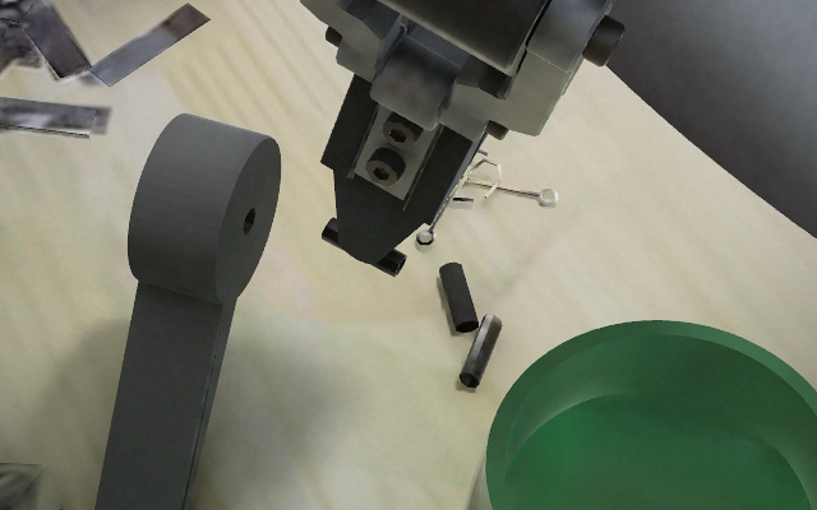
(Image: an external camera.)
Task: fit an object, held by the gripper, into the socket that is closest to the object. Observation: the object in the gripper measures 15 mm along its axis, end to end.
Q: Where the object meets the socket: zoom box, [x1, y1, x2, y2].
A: [230, 70, 480, 320]
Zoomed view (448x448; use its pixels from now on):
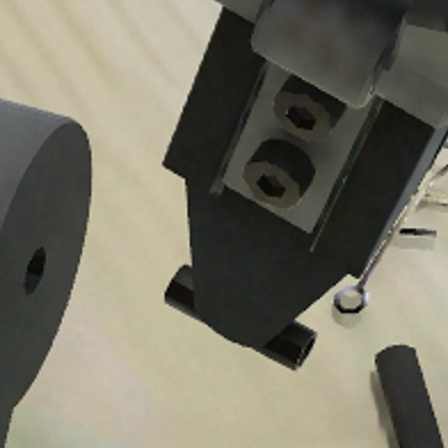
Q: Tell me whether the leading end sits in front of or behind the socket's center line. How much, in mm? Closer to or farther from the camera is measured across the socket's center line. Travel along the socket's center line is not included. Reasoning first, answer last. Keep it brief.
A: Leading end at [175, 283], socket at [34, 271]
Gap along the axis ≈ 16.4 mm
Pushed straight in, it lands at [21, 239]
Its miss has a component of 21.5 px toward the viewer
Scale that way ≈ 2.79 px/mm
Offset = 21.5 / 2.79 = 7.7 mm
=> In front, 7.7 mm
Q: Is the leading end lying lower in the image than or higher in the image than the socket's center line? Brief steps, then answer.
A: Leading end at [175, 283], socket at [34, 271]
Gap along the axis ≈ 16.4 mm
Pushed straight in, it lands at [21, 239]
Its miss has a component of 26.9 px toward the top of the picture
Scale that way ≈ 9.87 px/mm
Offset = 26.9 / 9.87 = 2.7 mm
=> Higher
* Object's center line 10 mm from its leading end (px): [263, 329]
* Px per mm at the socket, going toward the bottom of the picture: 9.8
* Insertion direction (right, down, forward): [-0.94, -0.27, 0.19]
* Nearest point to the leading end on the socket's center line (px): [184, 314]
